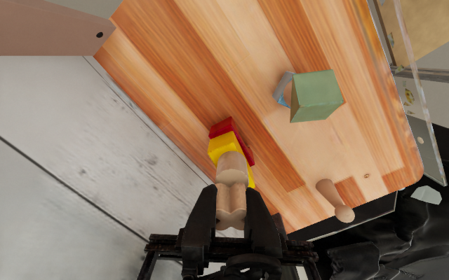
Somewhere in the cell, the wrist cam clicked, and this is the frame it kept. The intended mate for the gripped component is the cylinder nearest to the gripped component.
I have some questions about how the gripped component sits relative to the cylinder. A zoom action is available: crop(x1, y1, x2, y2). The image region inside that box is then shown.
crop(180, 140, 280, 240)
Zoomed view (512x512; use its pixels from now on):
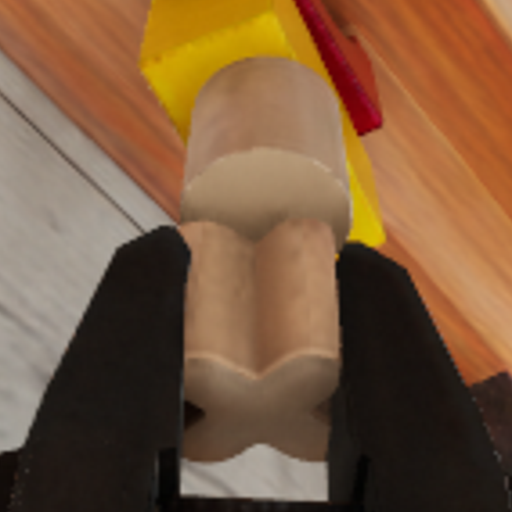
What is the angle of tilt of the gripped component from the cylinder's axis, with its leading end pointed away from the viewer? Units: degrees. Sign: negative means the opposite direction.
-4.7
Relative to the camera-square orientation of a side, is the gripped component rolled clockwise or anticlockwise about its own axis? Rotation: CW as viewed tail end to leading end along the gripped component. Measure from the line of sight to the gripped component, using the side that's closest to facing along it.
Anticlockwise
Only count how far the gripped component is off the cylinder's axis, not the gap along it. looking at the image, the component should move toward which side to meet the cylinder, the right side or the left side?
the right side
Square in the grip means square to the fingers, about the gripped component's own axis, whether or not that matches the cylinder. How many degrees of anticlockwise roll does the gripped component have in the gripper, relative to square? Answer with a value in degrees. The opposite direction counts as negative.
6.5
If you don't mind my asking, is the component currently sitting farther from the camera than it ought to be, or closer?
farther
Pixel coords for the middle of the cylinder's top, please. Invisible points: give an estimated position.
(266, 219)
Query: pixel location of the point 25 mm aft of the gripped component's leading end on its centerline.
(257, 413)
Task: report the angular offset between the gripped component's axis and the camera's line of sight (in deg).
49.0 degrees
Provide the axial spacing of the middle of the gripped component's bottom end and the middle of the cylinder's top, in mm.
1.5 mm
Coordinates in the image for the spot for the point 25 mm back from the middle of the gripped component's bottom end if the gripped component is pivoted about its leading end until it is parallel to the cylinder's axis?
(255, 404)
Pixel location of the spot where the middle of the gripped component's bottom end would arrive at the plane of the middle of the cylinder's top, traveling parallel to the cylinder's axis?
(256, 268)
